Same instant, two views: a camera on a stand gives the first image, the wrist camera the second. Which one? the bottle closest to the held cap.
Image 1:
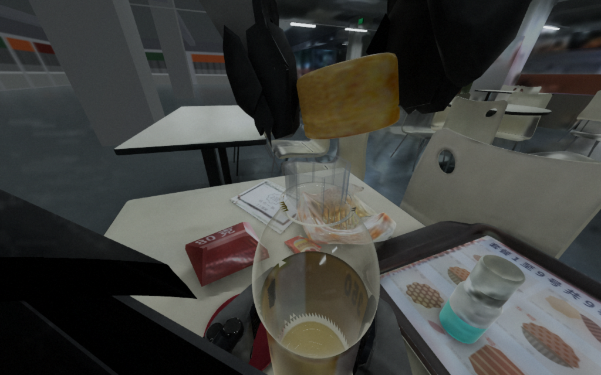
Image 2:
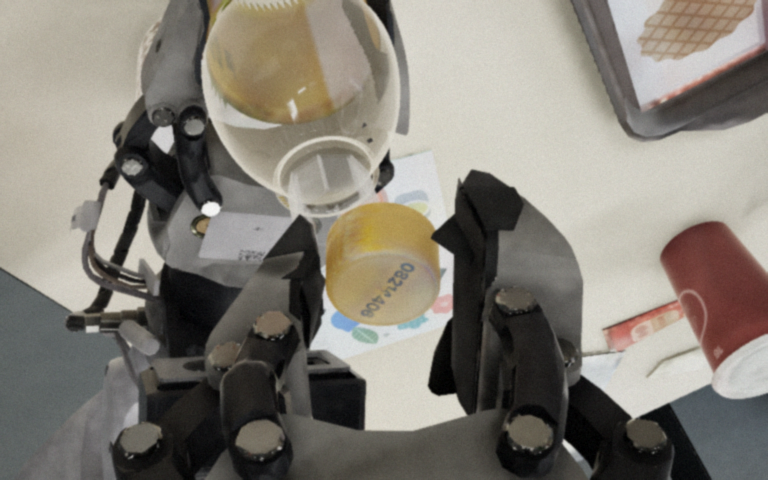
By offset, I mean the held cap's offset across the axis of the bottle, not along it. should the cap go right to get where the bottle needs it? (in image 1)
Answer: no
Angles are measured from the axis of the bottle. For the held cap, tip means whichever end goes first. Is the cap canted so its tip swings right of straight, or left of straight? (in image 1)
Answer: Right
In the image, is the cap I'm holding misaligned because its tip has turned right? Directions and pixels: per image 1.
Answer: Yes
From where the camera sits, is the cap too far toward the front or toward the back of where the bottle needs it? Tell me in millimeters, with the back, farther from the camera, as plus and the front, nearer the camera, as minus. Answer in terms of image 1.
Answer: +2.0 mm
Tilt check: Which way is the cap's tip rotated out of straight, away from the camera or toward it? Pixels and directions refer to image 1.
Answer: The tip is rotated 4.0° toward the camera.
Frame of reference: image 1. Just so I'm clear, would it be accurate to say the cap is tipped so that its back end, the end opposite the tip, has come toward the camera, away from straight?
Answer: No
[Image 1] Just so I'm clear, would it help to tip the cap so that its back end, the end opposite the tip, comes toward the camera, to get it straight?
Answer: Yes
